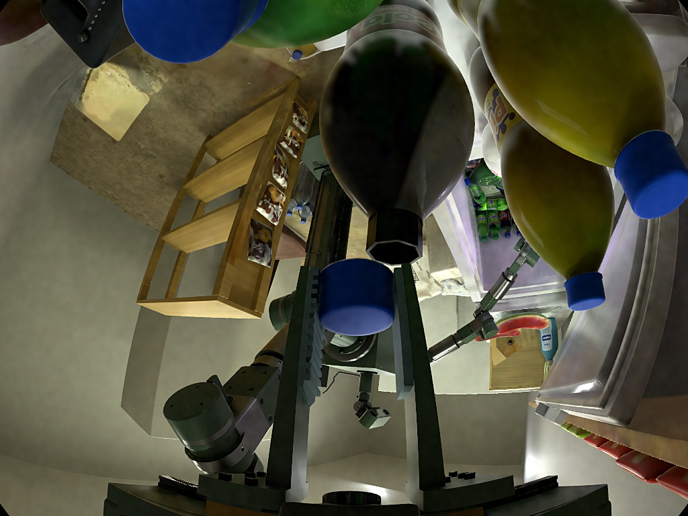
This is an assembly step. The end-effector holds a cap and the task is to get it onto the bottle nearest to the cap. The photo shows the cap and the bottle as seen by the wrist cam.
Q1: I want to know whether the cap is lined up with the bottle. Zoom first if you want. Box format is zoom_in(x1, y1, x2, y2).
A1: zoom_in(280, 230, 480, 430)
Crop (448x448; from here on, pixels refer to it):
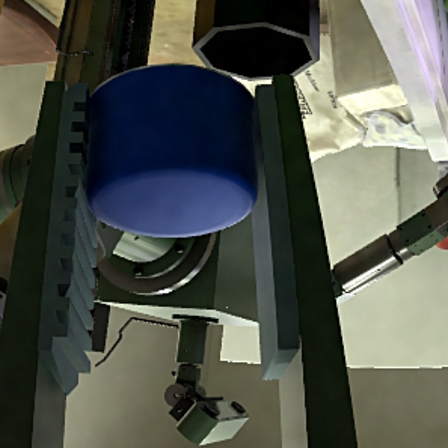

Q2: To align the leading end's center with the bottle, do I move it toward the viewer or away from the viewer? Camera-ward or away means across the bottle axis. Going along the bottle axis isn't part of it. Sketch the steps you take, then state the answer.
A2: Leading end at [170, 116], bottle at [256, 54]
Gap along the axis ≈ 15.5 mm
Pushed straight on, it lands at [178, 42]
Its miss has a component of 6.3 px toward the viewer
Scale that way ≈ 2.38 px/mm
Offset = 6.3 / 2.38 = 2.6 mm
=> away

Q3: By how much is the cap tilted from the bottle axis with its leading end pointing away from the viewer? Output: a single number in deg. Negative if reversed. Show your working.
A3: If it were straight, the cap would be seen about 69° from end-on
It's seen about 57° from end-on
Its back end leans 69 - 57 = 12° toward the viewer, so its leading end points away from the viewer
=> 12

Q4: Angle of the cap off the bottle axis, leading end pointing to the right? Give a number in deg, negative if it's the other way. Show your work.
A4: Leading end at [170, 116]
10 mm back along its center line: [171, 164]
If it were straight, that would be at [164, 168]
The difference has a component of 6.6 px to the right
At about 5.68 px/mm, that's 6.6 / 5.68 = 1.2 mm
Its back end leans asin(1.2 / 10) = 7° that way, so its leading end points to the left
=> -7
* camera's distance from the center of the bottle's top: 12.8 cm
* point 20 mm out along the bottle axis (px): [251, 151]
